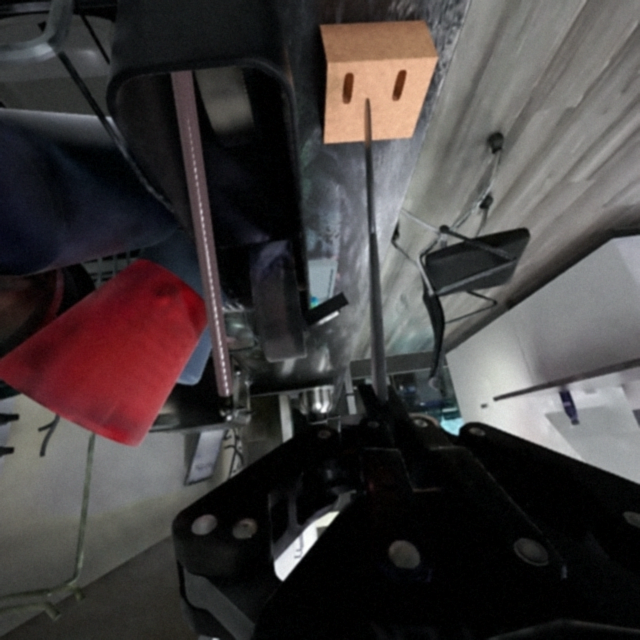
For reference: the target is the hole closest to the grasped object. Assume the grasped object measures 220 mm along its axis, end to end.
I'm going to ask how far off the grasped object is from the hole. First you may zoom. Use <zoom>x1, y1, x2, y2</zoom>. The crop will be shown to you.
<zoom>250, 10, 450, 210</zoom>
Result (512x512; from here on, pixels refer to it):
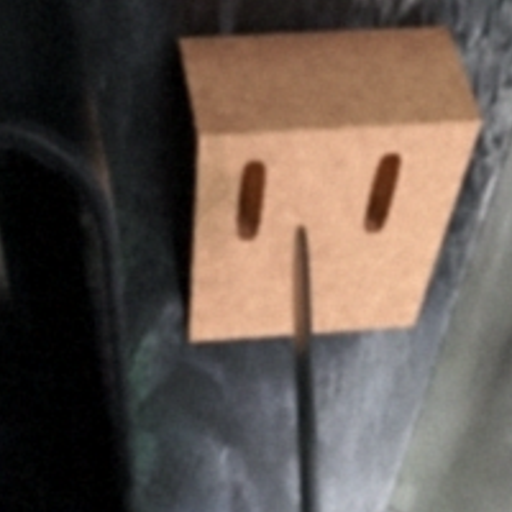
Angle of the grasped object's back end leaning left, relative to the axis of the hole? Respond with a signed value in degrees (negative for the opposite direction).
8
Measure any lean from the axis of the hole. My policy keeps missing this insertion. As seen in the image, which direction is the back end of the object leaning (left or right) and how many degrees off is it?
Left, 8 degrees
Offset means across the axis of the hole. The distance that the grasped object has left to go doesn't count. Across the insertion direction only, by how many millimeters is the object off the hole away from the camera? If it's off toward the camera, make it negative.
-6 mm
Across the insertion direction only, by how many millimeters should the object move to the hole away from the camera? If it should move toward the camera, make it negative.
+6 mm
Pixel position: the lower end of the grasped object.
(298, 235)
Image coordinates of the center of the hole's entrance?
(250, 202)
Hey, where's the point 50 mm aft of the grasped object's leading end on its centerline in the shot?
(305, 390)
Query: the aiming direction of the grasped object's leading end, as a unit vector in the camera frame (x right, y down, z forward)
[0.01, -0.94, 0.34]
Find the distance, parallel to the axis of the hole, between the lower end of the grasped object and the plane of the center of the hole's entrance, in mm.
25 mm
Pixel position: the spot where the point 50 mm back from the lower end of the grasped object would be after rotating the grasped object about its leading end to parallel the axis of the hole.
(335, 388)
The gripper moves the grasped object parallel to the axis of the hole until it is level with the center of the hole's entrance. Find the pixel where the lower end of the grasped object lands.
(282, 167)
